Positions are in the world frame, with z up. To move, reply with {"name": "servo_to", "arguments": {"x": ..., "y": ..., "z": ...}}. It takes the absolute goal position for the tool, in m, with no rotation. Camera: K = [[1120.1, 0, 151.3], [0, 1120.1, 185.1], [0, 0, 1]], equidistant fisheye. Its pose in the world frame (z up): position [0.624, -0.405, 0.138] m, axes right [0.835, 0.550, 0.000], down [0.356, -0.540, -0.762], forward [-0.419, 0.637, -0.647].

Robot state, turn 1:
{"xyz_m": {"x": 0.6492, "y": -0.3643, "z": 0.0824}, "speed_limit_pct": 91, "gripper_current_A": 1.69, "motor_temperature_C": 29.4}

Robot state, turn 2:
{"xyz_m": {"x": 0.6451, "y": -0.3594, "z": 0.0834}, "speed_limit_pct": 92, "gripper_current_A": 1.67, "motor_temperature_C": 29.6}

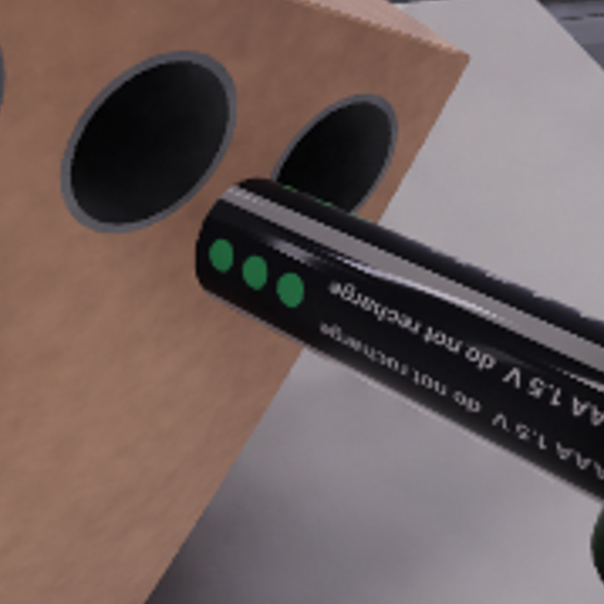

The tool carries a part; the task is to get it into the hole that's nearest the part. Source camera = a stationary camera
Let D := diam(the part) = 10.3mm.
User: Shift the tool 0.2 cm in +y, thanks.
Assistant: {"name": "servo_to", "arguments": {"x": 0.6451, "y": -0.3574, "z": 0.0834}}
